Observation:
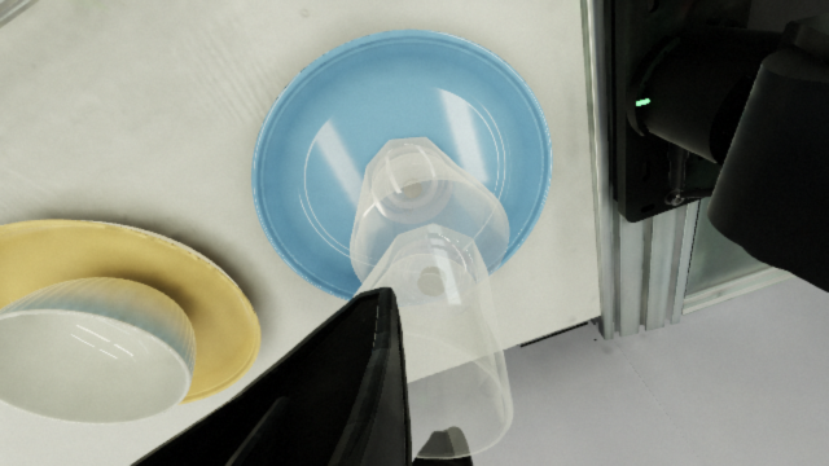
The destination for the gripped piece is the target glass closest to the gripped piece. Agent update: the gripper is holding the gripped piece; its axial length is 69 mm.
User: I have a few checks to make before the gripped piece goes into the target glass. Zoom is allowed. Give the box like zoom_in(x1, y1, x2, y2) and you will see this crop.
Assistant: zoom_in(250, 50, 630, 430)
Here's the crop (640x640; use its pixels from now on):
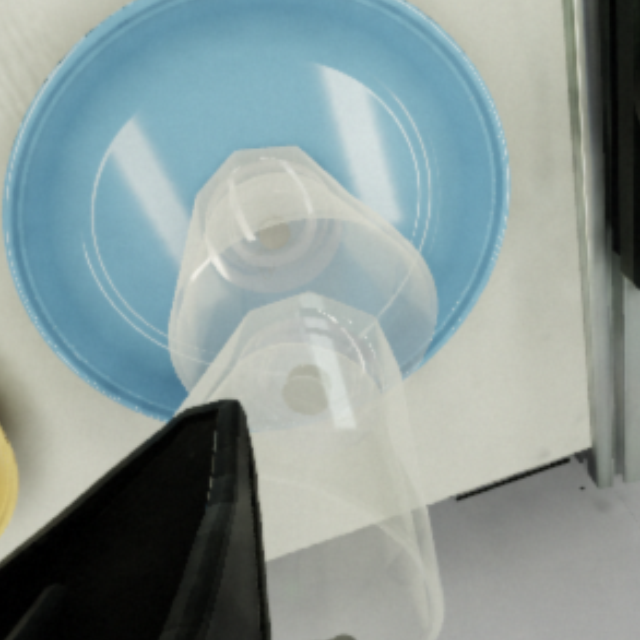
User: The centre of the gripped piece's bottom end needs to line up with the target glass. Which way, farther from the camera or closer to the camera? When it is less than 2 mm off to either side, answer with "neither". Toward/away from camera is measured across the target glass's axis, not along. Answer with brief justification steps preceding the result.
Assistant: Leading end at (313, 363), target glass at (306, 336)
Gap along the axis ≈ 15.3 mm
Pushed straight in, it lands at (303, 330)
Its miss has a component of 6.7 px closer to the camera
Scale that way ≈ 2.62 px/mm
Offset = 6.7 / 2.62 = 2.6 mm
=> farther
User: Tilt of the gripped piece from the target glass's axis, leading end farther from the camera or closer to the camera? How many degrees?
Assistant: 8° farther
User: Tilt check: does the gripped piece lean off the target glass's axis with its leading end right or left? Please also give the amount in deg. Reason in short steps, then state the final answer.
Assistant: Leading end at (313, 363)
50 mm back along its center line: (280, 509)
If it were straight, that would be at (362, 518)
The difference has a component of 75.0 px left
At about 4.88 px/mm, that's 75.0 / 4.88 = 15.4 mm
Its rear end leans asin(15.4 / 50) = 18° that way, so its leading end points right
=> 18° right
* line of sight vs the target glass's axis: 39°
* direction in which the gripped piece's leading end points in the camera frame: [0.19, -0.52, 0.84]
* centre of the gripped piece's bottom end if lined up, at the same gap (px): (316, 369)
